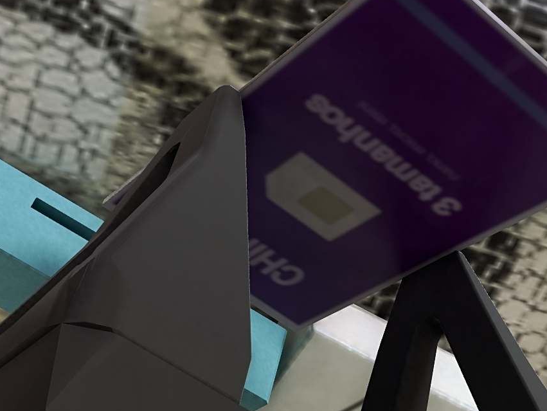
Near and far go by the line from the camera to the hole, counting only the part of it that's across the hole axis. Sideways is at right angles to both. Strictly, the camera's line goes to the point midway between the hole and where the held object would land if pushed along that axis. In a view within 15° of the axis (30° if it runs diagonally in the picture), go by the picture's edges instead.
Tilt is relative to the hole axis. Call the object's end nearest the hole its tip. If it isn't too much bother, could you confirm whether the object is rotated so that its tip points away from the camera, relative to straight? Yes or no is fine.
No

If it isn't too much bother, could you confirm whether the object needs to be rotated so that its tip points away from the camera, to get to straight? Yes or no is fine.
Yes

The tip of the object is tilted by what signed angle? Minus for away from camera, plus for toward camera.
+7°

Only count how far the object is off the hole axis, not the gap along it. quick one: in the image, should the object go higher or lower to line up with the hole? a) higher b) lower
a

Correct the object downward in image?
No

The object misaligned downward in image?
Yes

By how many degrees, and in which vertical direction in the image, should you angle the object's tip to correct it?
5° down

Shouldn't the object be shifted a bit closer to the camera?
Yes

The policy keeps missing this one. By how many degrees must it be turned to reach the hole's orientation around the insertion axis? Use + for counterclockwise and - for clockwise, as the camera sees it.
-3°

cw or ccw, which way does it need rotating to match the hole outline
cw
